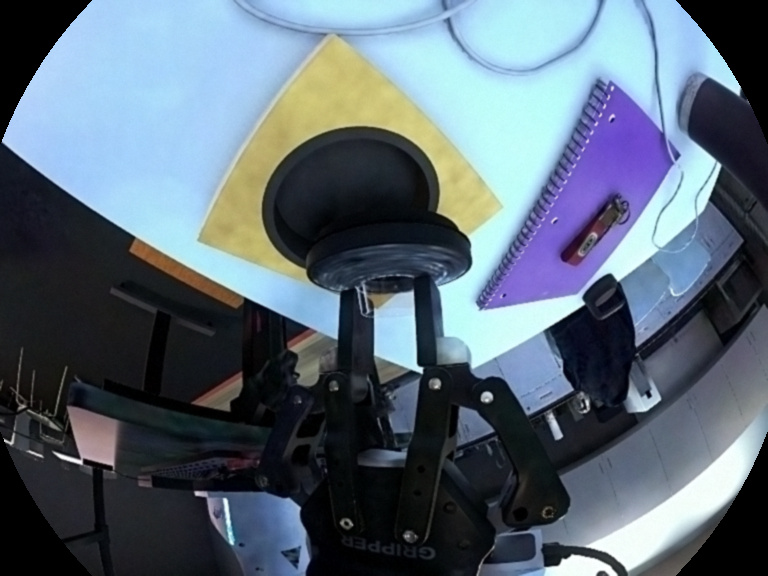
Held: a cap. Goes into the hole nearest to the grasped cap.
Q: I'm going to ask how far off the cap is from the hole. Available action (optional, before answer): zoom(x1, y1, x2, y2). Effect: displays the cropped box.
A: zoom(150, 70, 510, 430)
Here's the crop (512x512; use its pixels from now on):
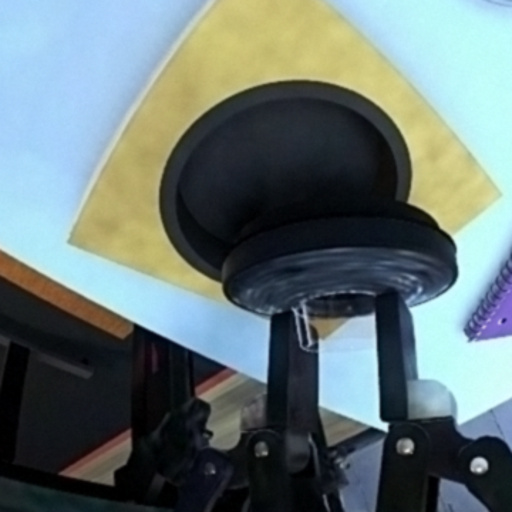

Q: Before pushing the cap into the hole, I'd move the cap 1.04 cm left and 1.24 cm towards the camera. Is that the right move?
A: No. Swing the cap's back end 14° right and 21° towards the camera, pivoting on its leading end. Then make that move, and slide it straight in.
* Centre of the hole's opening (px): x=290, y=203
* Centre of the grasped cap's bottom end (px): x=338, y=248
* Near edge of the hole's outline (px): x=252, y=105
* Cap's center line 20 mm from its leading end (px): x=342, y=304
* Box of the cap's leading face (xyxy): [235, 195, 440, 281]
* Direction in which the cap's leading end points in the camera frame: [-0.06, -0.97, 0.25]
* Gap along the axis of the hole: 1.58 cm
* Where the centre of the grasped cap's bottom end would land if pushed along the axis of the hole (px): x=327, y=219
